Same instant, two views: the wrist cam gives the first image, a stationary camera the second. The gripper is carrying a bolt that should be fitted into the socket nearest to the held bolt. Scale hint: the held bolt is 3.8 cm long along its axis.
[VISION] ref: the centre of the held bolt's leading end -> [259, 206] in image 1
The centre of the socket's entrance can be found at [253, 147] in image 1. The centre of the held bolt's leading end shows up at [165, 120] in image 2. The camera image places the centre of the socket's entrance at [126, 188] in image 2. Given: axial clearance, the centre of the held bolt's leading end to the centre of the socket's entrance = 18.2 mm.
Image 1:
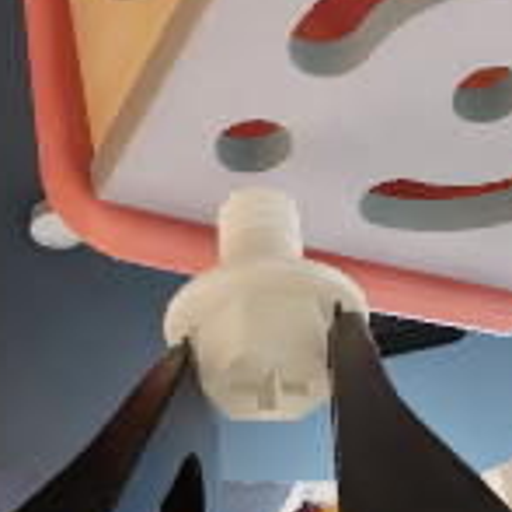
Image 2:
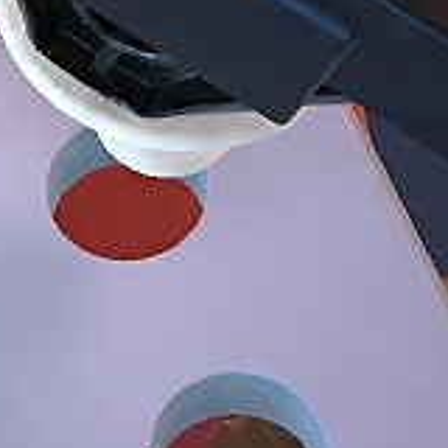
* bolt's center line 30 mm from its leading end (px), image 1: [270, 344]
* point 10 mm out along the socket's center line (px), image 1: [258, 187]
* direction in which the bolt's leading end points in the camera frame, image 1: [-0.04, -0.65, 0.76]
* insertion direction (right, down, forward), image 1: [-0.08, -0.71, 0.70]
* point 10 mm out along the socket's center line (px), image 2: [123, 138]
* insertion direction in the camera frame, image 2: [0.09, 0.48, 0.87]
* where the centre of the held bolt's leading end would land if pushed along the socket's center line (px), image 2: [169, 213]
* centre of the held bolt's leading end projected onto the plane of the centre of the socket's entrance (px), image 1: [249, 130]

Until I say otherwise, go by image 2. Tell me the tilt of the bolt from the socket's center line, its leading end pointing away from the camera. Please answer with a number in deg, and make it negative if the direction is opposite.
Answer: 2

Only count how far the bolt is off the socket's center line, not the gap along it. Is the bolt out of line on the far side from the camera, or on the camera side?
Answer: On the camera side, 3 mm.

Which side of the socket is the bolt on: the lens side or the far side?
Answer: the lens side

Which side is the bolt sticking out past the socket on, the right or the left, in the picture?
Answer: right

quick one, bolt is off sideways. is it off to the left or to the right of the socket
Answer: to the right

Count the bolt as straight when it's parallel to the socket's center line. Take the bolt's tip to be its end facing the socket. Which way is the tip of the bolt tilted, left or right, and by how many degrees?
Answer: Left, 5 degrees

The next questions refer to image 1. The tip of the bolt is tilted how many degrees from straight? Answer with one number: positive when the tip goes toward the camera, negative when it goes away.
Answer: -5°

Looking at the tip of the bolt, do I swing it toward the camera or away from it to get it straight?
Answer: Toward

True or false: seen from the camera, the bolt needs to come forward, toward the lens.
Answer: False

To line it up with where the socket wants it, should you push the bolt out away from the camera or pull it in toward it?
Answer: Push out
